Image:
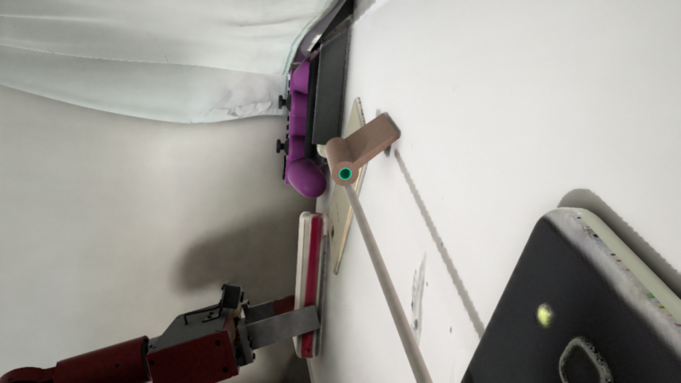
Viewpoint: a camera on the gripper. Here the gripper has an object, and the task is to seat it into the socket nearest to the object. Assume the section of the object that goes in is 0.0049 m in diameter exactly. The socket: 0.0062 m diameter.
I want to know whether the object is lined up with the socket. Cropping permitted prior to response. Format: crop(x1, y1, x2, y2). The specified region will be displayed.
crop(280, 130, 380, 230)
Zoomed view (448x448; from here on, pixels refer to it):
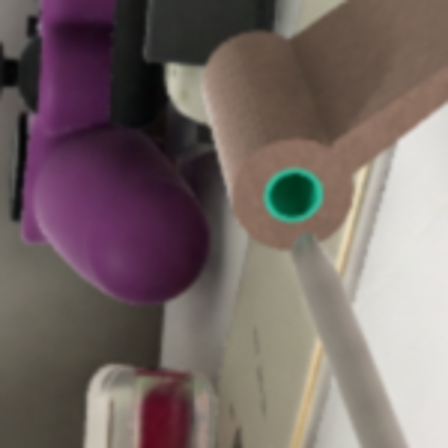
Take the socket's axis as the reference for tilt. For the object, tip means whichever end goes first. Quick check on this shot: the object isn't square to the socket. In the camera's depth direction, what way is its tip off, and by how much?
Toward the camera, 4.5°
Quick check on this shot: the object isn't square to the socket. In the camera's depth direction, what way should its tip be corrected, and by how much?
Away from the camera, 4.5°
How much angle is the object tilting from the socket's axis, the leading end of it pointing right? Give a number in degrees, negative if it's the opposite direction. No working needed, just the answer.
-1.7
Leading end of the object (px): (302, 235)
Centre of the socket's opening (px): (293, 195)
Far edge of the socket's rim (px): (300, 216)
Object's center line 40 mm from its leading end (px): (373, 421)
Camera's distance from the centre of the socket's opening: 26.1 cm
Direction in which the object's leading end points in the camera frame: [-0.18, -0.51, 0.84]
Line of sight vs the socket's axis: 26.3 deg
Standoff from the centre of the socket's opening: 12.3 mm
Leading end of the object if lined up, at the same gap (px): (307, 237)
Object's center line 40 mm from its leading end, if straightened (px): (356, 401)
